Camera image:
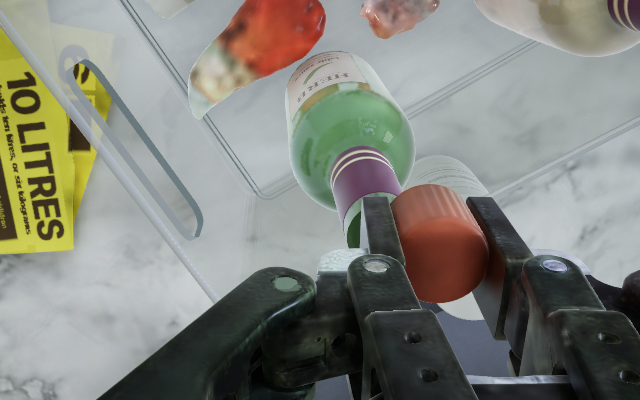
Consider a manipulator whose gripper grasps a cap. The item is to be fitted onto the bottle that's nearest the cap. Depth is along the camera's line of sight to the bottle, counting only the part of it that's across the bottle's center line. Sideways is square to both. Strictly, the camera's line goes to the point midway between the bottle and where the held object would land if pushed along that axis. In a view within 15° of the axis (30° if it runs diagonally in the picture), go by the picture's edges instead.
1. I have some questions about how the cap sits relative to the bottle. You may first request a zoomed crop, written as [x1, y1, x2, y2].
[280, 120, 520, 360]
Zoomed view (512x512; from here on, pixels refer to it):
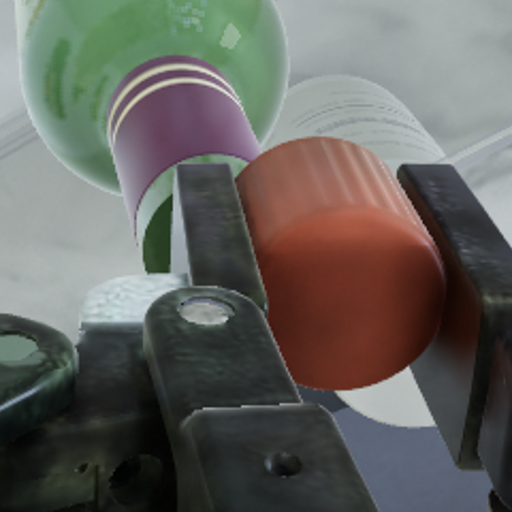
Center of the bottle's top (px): [218, 247]
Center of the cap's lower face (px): [311, 223]
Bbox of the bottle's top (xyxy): [141, 176, 293, 314]
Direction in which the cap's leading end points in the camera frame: [-0.01, -0.39, 0.92]
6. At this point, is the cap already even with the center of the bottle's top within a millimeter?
No
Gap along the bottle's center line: 0.0082 m
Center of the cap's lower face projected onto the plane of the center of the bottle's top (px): [298, 196]
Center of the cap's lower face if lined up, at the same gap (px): [228, 275]
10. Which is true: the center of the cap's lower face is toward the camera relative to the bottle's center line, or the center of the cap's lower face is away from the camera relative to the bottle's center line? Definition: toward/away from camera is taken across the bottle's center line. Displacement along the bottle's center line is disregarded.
Toward
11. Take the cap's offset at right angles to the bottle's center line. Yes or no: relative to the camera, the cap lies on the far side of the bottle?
No
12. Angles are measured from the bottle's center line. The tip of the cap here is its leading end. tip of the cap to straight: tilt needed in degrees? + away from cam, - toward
-2°
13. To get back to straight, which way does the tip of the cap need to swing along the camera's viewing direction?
Toward the camera
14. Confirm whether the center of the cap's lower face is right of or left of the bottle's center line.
Right
